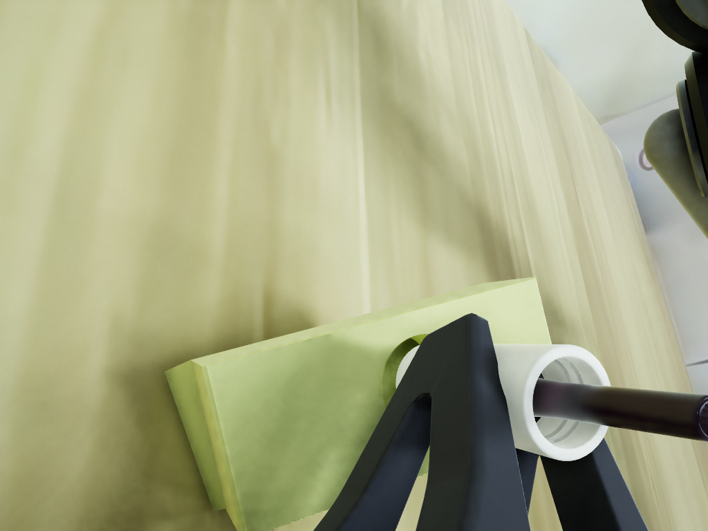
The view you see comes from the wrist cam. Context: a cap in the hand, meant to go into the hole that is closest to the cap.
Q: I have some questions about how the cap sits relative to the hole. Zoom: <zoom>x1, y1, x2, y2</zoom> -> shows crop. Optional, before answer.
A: <zoom>290, 151, 670, 531</zoom>
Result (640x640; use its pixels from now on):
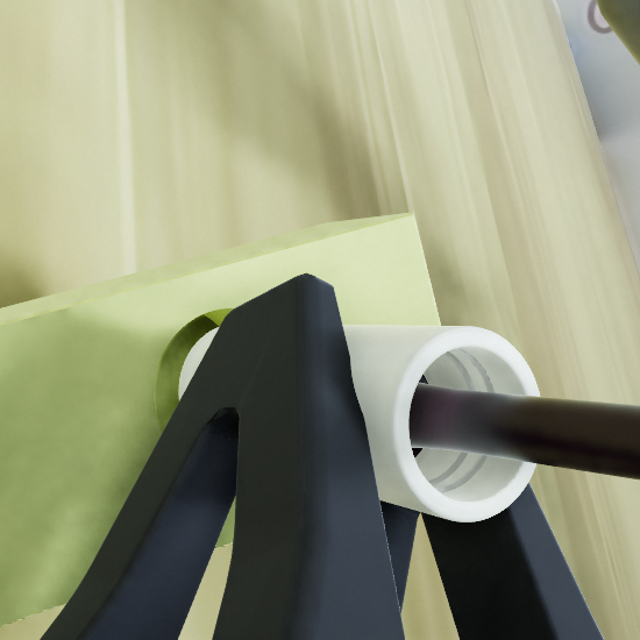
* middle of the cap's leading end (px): (235,389)
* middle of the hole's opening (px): (232,392)
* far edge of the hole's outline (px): (306,406)
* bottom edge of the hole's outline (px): (217,477)
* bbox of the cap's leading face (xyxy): [176, 323, 291, 456]
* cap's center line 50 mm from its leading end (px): (553,435)
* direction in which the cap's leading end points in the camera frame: [-0.40, 0.09, 0.91]

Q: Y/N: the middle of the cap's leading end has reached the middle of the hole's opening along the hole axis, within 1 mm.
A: yes
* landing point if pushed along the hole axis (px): (231,388)

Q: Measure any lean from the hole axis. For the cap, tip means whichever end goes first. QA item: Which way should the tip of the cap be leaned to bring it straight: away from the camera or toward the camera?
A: The tip should be leaned 5° away from the camera.

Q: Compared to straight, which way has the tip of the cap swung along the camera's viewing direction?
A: Toward the camera

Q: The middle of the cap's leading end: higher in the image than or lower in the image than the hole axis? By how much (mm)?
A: higher, 0.4 mm
